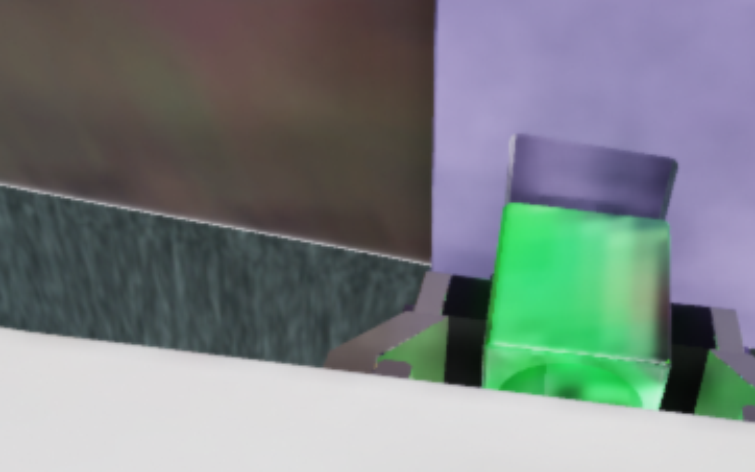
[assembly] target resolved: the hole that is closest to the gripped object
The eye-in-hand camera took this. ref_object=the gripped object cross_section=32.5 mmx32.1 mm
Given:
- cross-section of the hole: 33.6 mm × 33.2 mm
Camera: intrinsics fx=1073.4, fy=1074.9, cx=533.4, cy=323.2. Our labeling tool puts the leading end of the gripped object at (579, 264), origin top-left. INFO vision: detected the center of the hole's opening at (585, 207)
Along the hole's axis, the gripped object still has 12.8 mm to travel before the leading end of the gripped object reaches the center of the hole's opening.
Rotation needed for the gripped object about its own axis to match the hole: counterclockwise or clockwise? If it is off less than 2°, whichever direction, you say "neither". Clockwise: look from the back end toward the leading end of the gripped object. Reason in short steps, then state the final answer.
Across its leading end, its midline runs from (499, 255) to (658, 272)
Matched to the hole, that would run from (499, 255) to (658, 273)
So it's rolled about 1° counterclockwise
So: neither
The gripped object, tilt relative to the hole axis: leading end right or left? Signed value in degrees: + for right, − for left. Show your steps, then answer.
Leading end at (579, 264)
30 mm back along its center line: (570, 386)
If it were straight, that would be at (561, 383)
The difference has a component of 9.5 px right
At about 5.48 px/mm, that's 9.5 / 5.48 = 1.7 mm
Its back end leans asin(1.7 / 30) = 3° that way, so its leading end points left
So: -3
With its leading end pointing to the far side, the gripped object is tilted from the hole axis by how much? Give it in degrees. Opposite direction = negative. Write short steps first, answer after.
Leading end at (579, 264)
30 mm back along its center line: (570, 386)
If it were straight, that would be at (561, 383)
The difference has a component of 1.8 px to the far side
At about 3.28 px/mm, that's 1.8 / 3.28 = 0.5 mm
Its back end leans asin(0.5 / 30) = 1° that way, so its leading end points to the near side
So: -1
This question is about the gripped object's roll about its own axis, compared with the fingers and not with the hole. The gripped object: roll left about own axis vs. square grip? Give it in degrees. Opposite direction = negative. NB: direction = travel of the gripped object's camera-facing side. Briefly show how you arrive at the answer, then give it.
Across its leading end, its midline runs from (499, 255) to (658, 272)
Square in the fingers, that would run from (499, 255) to (658, 273)
So it's rolled about 1° left
So: 1
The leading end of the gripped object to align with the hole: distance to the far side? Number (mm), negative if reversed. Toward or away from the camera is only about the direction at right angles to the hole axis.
-3.4
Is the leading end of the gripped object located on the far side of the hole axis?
Yes
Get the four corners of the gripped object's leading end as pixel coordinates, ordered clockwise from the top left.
(503, 198), (672, 216), (646, 322), (496, 307)
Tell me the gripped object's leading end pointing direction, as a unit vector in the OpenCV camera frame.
[0.08, -0.78, 0.62]
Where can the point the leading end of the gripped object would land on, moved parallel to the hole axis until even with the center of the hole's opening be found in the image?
(585, 219)
